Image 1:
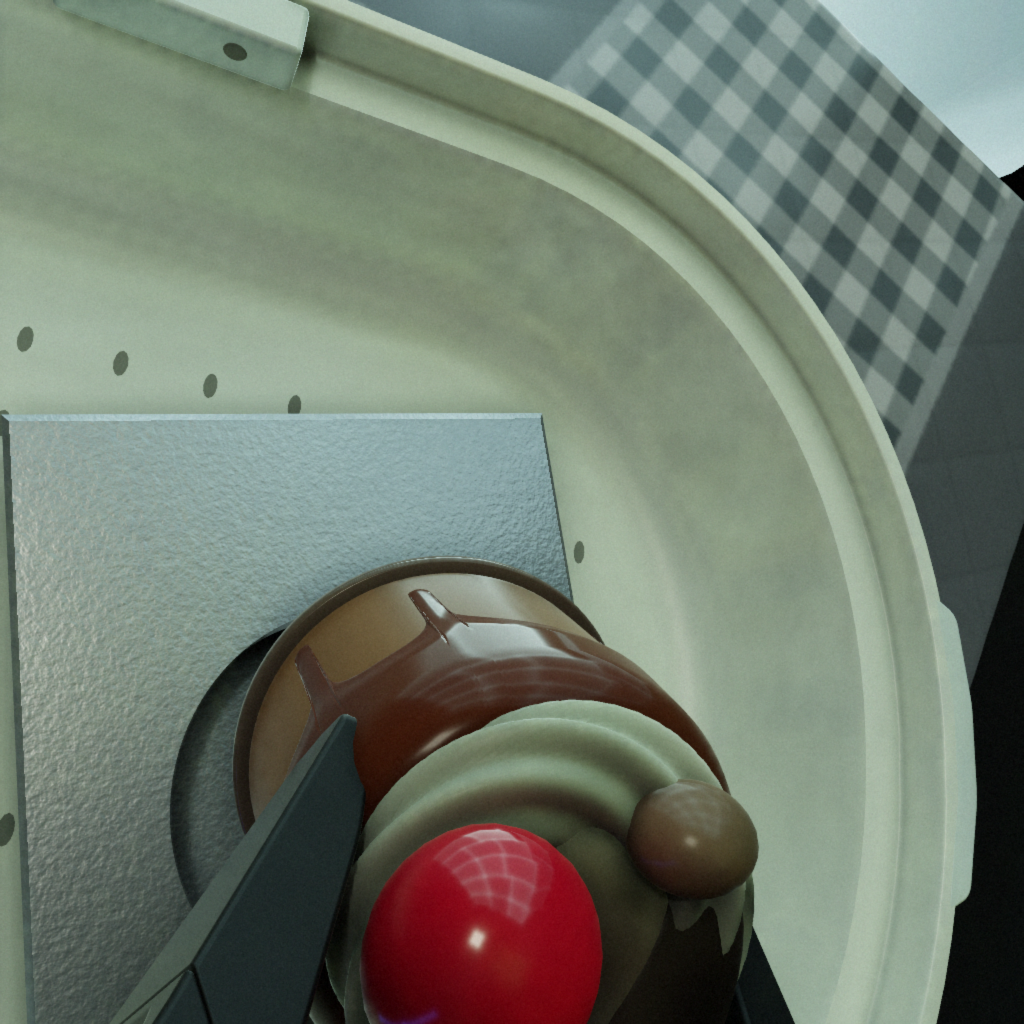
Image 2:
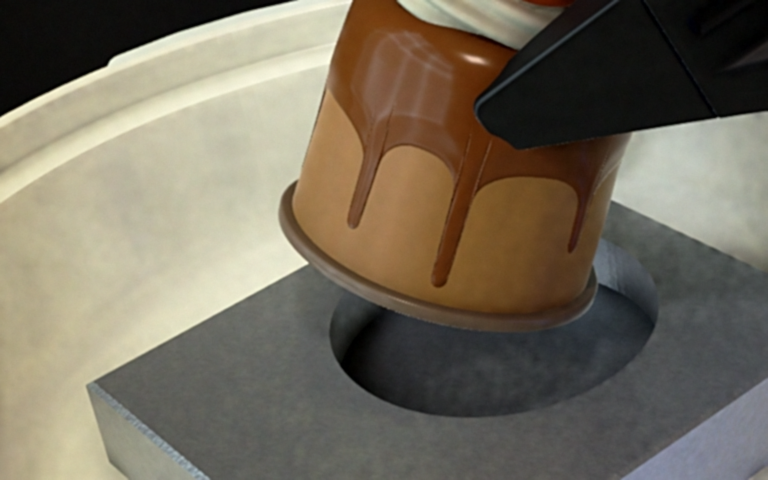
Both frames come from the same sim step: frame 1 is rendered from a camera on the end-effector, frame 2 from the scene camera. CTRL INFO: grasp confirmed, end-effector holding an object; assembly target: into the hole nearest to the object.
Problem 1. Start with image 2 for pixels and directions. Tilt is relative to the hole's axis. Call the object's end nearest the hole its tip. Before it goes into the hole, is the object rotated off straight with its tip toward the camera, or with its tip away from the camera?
It's rotated with its tip toward the camera.
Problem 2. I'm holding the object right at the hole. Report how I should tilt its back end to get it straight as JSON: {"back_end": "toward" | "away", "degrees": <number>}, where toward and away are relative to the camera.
{"back_end": "toward", "degrees": 6.7}
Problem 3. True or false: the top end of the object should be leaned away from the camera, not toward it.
False
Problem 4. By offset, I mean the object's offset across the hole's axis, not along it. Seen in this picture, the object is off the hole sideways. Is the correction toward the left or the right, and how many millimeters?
Toward the right, 8.9 mm
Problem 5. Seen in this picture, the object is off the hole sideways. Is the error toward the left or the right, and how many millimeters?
Toward the left, 8.9 mm
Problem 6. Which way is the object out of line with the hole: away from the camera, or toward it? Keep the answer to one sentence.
It is out of line away from the camera.
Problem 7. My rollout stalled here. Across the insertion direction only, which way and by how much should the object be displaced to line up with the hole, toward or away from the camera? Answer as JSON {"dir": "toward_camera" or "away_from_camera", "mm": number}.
{"dir": "toward_camera", "mm": 2.3}
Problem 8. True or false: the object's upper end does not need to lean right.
true
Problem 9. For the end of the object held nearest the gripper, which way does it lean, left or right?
right
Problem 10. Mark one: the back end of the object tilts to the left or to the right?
right
